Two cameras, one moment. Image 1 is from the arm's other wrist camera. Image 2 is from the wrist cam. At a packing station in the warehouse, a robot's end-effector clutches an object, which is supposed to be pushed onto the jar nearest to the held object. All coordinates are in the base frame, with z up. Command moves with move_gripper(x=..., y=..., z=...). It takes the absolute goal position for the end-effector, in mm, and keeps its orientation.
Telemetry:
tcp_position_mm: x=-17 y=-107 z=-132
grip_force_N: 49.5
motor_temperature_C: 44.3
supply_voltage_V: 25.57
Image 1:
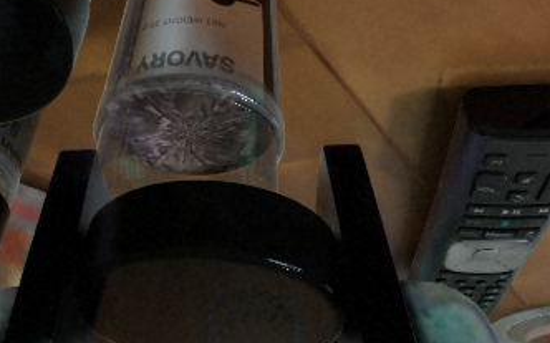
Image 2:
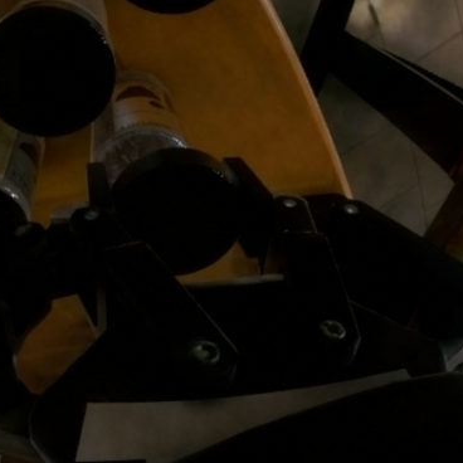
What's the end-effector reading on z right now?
-132
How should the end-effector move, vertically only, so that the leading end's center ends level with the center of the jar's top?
move_gripper(x=-17, y=-107, z=-158)
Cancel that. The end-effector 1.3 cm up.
move_gripper(x=-17, y=-107, z=-119)
